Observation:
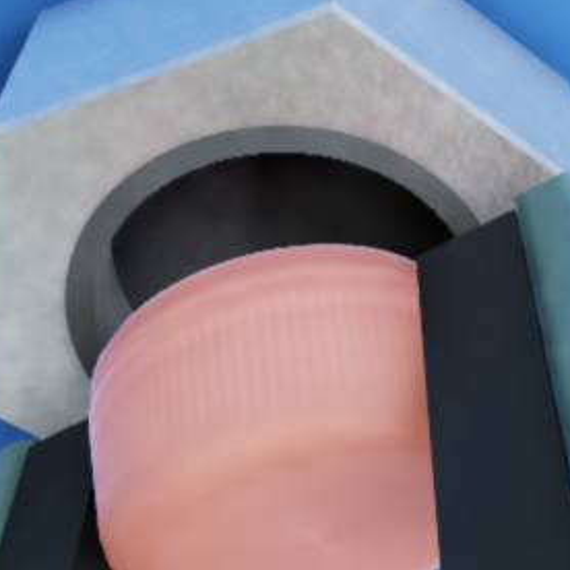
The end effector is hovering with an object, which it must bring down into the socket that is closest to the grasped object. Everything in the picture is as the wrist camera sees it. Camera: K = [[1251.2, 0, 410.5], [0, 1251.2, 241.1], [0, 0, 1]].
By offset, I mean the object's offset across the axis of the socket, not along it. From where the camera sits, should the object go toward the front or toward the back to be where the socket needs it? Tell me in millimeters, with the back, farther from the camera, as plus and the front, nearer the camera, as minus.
+2.1 mm
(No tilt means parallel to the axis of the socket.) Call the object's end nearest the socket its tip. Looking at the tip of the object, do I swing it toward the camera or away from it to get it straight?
Away
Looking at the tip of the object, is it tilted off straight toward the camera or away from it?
Toward
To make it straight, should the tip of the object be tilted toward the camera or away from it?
The tip should be tilted 17° away from the camera.
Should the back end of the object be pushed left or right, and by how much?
Left, 12°
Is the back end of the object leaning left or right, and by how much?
Right, 12°
